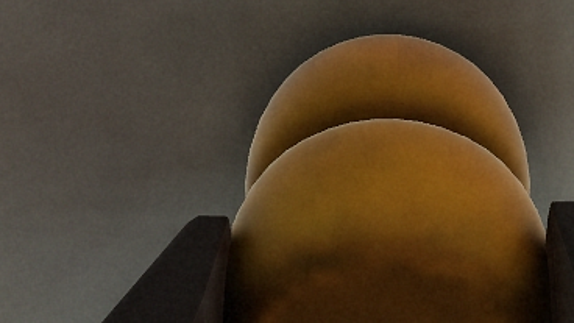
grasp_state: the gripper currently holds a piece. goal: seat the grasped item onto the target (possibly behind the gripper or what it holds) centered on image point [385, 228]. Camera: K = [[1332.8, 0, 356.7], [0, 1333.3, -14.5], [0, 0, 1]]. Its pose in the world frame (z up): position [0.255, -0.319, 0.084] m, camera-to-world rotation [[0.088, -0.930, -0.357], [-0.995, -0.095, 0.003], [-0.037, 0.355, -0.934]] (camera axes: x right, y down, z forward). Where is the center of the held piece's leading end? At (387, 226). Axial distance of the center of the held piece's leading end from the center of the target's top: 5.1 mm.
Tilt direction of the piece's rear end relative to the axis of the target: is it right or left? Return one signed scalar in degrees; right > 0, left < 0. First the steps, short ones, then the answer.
Leading end at (387, 226)
10 mm back along its center line: (387, 302)
If it were straight, that would be at (386, 289)
The difference has a component of 2.0 px right
At about 11.85 px/mm, that's 2.0 / 11.85 = 0.2 mm
Its rear end leans asin(0.2 / 10) = 1° that way, so its leading end points left
Answer: 1
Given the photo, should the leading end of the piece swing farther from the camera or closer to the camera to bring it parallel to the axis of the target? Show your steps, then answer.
Leading end at (387, 226)
10 mm back along its center line: (387, 302)
If it were straight, that would be at (386, 289)
The difference has a component of 14.2 px farther from the camera
At about 10.09 px/mm, that's 14.2 / 10.09 = 1.4 mm
Its rear end leans asin(1.4 / 10) = 8° that way, so its leading end points closer to the camera
Answer: Farther
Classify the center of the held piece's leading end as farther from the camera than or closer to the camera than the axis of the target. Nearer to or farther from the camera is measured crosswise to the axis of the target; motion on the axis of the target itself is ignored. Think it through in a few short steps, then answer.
Leading end at (387, 226), target at (385, 228)
Gap along the axis ≈ 5.1 mm
Pushed straight on, it lands at (388, 198)
Its miss has a component of 30.2 px closer to the camera
Scale that way ≈ 9.18 px/mm
Offset = 30.2 / 9.18 = 3.3 mm
Answer: Closer
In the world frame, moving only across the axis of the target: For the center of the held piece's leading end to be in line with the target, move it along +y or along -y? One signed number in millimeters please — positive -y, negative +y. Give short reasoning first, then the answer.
Move right ≈ -0.2 mm, along [0.07, -1.00, 0.00]
Move farther from the camera ≈ 3.3 mm, along [-1.00, -0.07, 0.00]
y: -0.2 × -1.0 + 3.3 × -0.07 = 0.0 mm
Answer: 0.0
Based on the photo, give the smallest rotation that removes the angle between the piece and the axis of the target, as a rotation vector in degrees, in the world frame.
[-2, 8, 0]
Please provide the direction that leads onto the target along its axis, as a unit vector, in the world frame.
[0.00, 0.00, -1.00]
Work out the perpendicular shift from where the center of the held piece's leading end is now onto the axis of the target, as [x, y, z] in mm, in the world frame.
[-3.3, -0.1, 0.0]
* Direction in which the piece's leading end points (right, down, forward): [0.02, -0.48, 0.88]
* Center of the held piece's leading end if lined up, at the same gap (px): (385, 257)
